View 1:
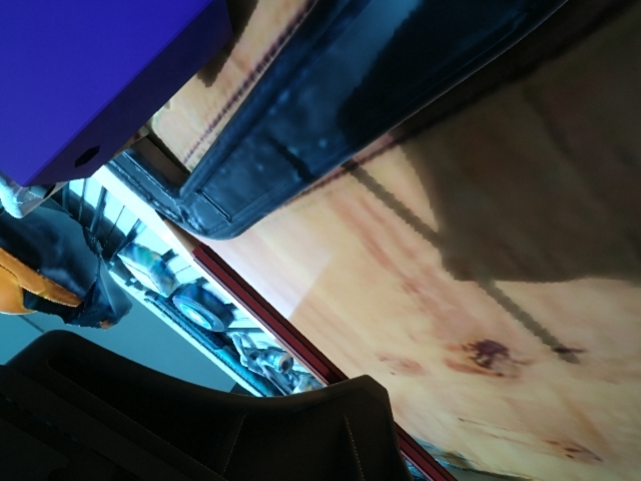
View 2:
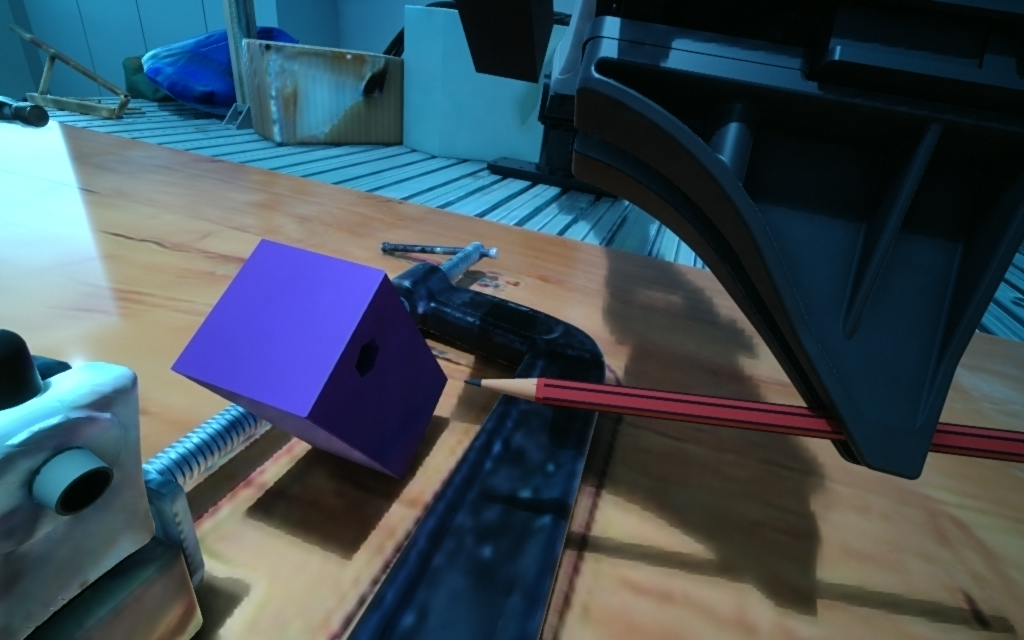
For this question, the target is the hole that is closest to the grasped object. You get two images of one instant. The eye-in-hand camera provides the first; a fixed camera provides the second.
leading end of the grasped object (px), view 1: [155, 210]
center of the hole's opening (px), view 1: [87, 156]
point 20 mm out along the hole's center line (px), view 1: [134, 198]
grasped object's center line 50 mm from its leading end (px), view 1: [256, 305]
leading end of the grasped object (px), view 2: [463, 381]
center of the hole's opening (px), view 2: [367, 357]
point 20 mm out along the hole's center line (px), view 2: [431, 377]
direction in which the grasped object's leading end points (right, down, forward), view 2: [-0.99, -0.10, 0.12]
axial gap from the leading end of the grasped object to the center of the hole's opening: 28 mm
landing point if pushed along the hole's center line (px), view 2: [375, 353]
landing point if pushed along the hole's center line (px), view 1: [90, 150]
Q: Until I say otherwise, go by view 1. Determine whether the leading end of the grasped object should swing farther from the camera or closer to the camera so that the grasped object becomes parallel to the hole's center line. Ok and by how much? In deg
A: closer, 12 deg
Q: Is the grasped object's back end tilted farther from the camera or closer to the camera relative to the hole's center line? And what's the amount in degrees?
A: closer, 12 deg
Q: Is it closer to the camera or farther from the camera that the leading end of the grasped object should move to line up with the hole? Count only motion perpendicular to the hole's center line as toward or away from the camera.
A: farther
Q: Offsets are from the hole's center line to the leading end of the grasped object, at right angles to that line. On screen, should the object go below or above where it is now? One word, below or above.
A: below
